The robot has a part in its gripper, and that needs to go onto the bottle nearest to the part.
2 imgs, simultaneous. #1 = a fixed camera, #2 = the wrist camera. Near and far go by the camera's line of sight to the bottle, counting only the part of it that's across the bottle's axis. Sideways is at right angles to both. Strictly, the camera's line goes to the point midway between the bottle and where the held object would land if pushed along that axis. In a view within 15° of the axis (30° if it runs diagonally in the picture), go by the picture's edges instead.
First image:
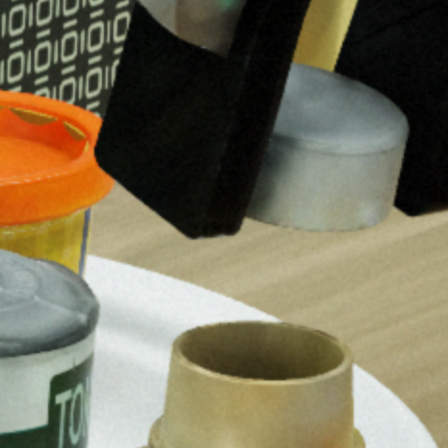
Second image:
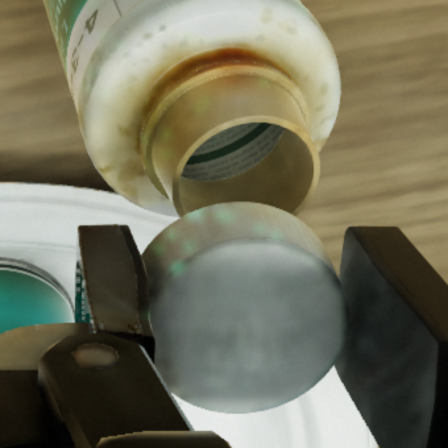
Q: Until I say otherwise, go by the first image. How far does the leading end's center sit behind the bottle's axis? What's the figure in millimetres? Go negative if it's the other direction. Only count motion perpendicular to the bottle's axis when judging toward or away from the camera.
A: 9
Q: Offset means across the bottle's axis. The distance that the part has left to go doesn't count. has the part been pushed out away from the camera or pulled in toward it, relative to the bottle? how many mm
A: pushed out away from the camera, 9 mm
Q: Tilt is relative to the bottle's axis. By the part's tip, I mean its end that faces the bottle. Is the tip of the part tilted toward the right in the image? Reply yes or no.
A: no
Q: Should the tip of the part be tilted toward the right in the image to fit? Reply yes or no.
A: yes
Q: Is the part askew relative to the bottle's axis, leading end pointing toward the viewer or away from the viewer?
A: Away
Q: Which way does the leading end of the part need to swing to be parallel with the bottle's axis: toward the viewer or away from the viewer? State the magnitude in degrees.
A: 4 degrees toward
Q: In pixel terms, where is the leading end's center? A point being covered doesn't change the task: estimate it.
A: (280, 186)
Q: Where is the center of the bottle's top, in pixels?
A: (262, 350)
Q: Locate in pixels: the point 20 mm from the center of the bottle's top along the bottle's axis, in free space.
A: (272, 194)
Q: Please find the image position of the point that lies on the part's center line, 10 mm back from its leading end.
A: (298, 111)
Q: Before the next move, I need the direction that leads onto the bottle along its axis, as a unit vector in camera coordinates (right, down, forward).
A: [-0.04, 0.92, 0.38]
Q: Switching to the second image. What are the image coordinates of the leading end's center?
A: (229, 290)
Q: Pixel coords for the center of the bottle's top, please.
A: (246, 181)
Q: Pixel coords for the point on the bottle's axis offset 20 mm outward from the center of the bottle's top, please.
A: (285, 262)
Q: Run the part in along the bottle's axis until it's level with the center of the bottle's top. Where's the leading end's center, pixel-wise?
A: (199, 216)
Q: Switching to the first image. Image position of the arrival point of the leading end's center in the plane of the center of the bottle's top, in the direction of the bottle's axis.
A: (270, 326)
